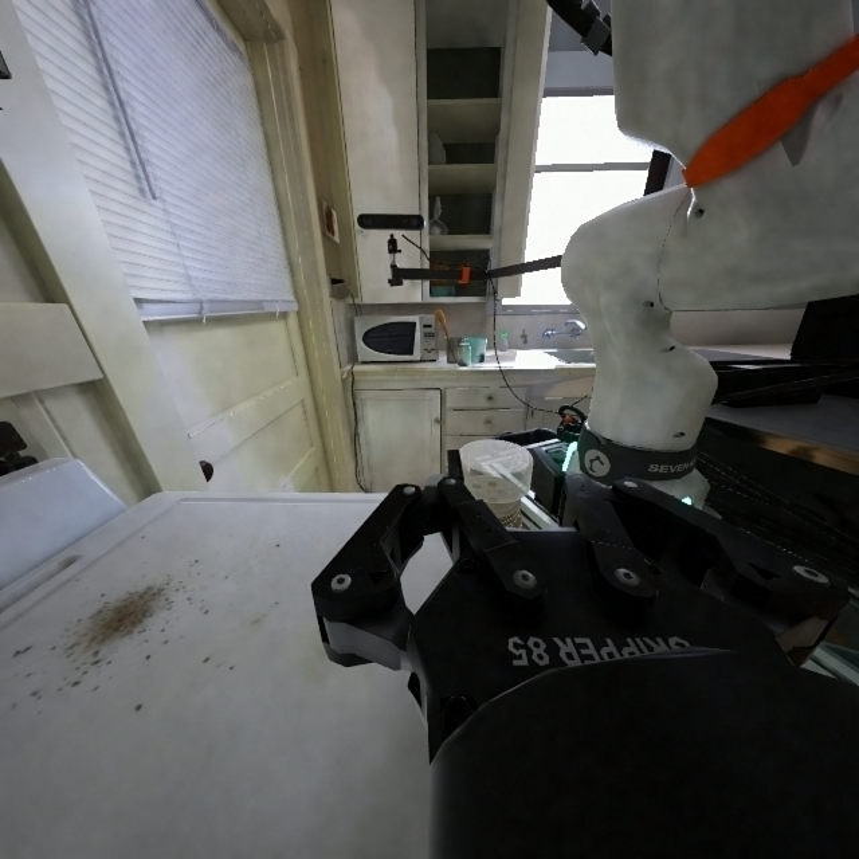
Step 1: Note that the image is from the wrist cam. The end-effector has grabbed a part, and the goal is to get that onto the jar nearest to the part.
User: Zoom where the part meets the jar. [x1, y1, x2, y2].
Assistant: [420, 400, 560, 540]
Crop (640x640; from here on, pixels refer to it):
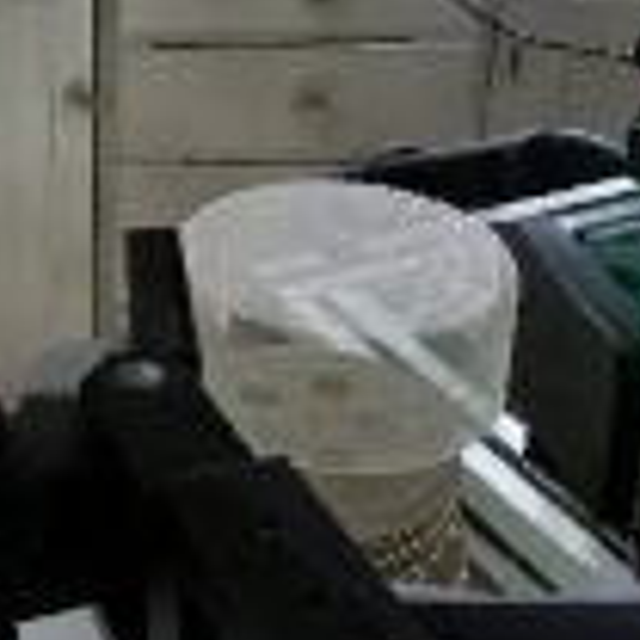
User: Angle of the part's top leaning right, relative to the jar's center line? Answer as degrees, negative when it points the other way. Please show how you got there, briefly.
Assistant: Leading end at x=332, y=369
10 mm back along its center line: x=337, y=305
If it were straight, that would be at x=337, y=305
The difference has a component of 0.4 px left
At about 7.83 px/mm, that's 0.4 / 7.83 = 0.1 mm
Its top leans asin(0.1 / 10) = 1° that way, so its leading end points right
Final answer: -1
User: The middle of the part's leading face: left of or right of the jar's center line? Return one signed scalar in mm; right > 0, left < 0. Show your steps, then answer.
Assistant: Leading end at x=332, y=369, jar at x=312, y=419
Gap along the axis ≈ 8.6 mm
Pushed straight on, it lands at x=329, y=422
Its miss has a component of 17.0 px right
Scale that way ≈ 7.48 px/mm
Offset = 17.0 / 7.48 = 2.3 mm
Final answer: 2.3
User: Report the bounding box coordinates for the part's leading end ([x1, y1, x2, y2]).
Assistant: [170, 287, 504, 473]
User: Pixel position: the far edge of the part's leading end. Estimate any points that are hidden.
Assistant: x=337, y=287
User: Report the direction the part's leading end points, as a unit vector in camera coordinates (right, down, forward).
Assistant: [0.04, 0.92, 0.39]
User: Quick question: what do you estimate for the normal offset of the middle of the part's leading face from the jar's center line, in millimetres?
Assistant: 2.3
